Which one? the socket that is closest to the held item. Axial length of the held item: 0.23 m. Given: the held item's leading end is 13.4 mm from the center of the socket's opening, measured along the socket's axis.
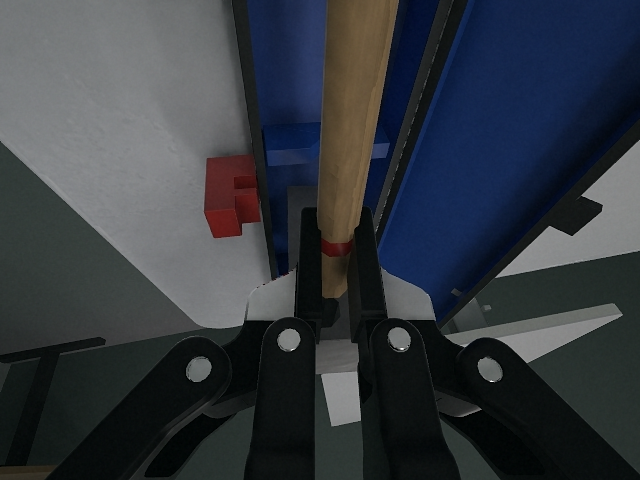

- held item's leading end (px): [330, 285]
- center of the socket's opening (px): [321, 309]
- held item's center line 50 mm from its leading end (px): [343, 169]
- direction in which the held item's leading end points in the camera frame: [-0.04, 0.70, 0.71]
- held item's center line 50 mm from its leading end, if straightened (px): [350, 188]
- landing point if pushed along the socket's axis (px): [327, 300]

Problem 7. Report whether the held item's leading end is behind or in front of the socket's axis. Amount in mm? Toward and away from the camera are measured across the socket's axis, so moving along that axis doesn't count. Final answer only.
behind, 4.3 mm

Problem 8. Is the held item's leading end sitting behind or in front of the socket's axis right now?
behind

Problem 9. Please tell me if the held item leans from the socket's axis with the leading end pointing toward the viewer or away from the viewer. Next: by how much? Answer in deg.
toward, 8°

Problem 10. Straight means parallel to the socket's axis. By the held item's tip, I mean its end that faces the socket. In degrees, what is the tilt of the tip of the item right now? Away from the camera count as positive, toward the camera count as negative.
-8°

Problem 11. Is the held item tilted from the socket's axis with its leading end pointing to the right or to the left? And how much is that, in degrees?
right, 3°

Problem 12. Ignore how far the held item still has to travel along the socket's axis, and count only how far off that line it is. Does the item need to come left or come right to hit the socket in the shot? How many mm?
Left, 1.5 mm
